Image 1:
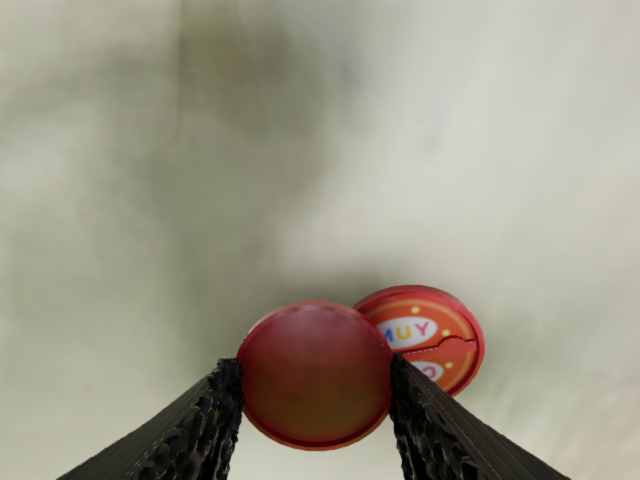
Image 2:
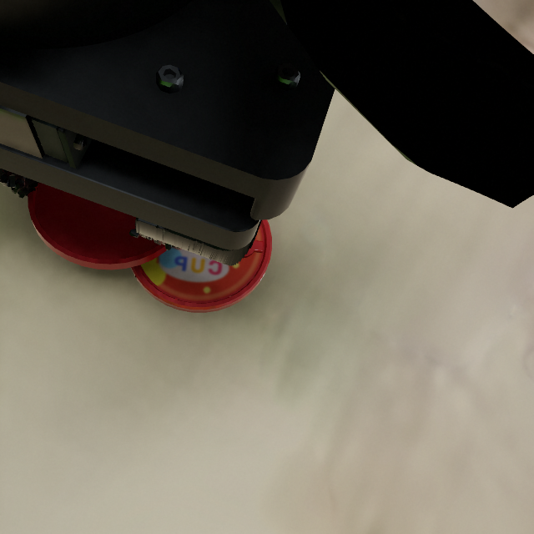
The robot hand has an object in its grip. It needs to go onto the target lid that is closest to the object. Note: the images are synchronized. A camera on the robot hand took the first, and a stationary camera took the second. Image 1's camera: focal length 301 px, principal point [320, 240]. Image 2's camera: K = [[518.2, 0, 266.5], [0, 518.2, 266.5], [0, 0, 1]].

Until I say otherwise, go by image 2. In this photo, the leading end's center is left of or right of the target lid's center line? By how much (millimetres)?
left, 27.1 mm
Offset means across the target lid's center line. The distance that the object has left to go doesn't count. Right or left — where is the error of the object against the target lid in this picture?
Left
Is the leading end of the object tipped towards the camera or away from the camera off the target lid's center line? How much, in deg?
towards, 8 degrees
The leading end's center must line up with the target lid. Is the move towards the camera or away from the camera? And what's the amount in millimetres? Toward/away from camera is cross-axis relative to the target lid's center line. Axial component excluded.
towards, 14.0 mm
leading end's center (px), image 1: [315, 373]
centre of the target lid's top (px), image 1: [408, 357]
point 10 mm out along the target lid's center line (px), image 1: [416, 381]
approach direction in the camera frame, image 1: [0.03, -0.35, 0.93]
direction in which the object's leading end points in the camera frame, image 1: [0.02, -0.20, 0.98]
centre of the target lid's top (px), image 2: [200, 238]
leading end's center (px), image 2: [112, 203]
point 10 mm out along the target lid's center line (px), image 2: [200, 226]
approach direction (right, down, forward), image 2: [-0.14, 0.34, 0.93]
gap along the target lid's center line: 6.2 mm
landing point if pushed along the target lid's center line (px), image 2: [114, 211]
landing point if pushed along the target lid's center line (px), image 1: [316, 358]
